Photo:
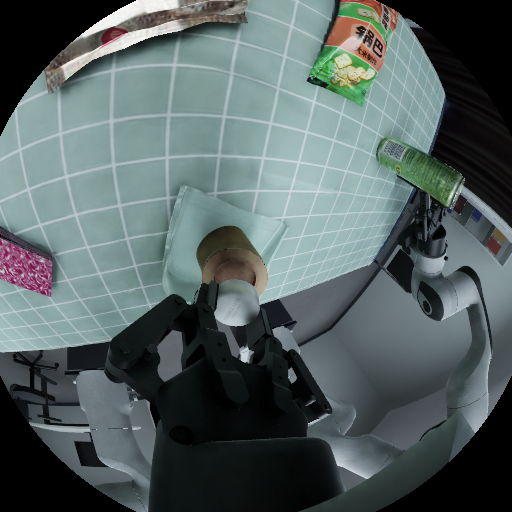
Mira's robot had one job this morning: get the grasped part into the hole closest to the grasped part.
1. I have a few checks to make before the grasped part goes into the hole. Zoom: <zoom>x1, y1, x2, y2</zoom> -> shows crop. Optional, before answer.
<zoom>190, 240, 290, 340</zoom>
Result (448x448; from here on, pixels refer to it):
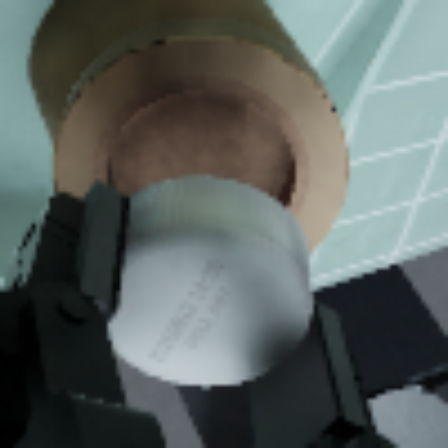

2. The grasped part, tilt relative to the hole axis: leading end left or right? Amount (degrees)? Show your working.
Leading end at [204, 261]
10 mm back along its center line: [201, 295]
If it were straight, that would be at [205, 290]
The difference has a component of 4.4 px left
At about 5.34 px/mm, that's 4.4 / 5.34 = 0.8 mm
Its rear end leans asin(0.8 / 10) = 5° that way, so its leading end points right
Answer: right, 5°

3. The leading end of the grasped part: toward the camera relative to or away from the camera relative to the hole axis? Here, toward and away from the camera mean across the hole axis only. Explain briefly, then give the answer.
Leading end at [204, 261], hole at [201, 178]
Gap along the axis ≈ 29.0 mm
Pushed straight in, it lands at [201, 190]
Its miss has a component of 11.8 px away from the camera
Scale that way ≈ 3.89 px/mm
Offset = 11.8 / 3.89 = 3.0 mm
Answer: away
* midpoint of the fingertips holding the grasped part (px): [191, 296]
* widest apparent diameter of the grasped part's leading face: 211 px
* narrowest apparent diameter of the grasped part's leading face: 160 px
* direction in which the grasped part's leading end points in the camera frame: [-0.03, -0.46, 0.89]
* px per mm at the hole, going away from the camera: 3.9
